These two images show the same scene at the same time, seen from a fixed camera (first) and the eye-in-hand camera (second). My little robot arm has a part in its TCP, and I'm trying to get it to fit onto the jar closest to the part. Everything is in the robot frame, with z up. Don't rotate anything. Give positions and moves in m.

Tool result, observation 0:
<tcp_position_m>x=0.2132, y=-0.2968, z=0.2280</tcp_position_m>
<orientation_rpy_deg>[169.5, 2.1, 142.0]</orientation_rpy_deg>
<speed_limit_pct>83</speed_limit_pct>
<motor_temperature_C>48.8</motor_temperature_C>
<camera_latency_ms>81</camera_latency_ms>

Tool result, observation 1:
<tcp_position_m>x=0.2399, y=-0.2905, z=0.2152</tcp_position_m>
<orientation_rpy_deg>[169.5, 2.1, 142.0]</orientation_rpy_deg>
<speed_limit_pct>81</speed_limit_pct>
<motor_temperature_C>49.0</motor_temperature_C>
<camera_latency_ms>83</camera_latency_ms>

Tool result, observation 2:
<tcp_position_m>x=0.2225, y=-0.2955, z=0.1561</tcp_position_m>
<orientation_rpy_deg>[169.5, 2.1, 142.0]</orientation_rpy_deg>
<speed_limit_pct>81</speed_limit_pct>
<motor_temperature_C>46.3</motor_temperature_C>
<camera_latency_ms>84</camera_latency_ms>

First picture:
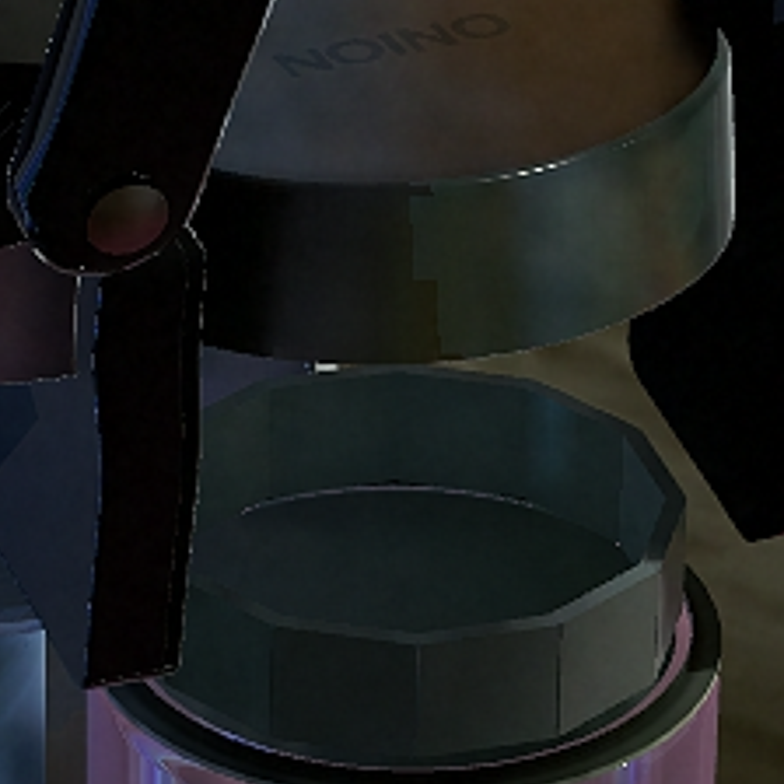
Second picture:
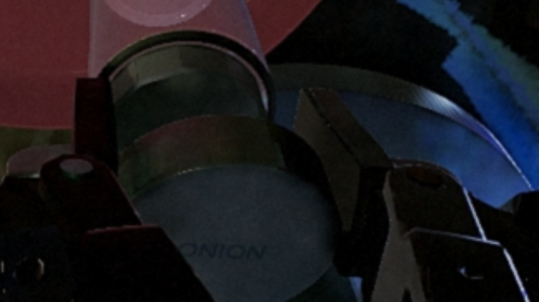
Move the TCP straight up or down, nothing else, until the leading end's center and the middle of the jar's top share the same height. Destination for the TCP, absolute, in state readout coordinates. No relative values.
x=0.2225, y=-0.2955, z=0.1330

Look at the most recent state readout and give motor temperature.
46.3 C

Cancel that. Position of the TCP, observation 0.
x=0.2132, y=-0.2968, z=0.2280
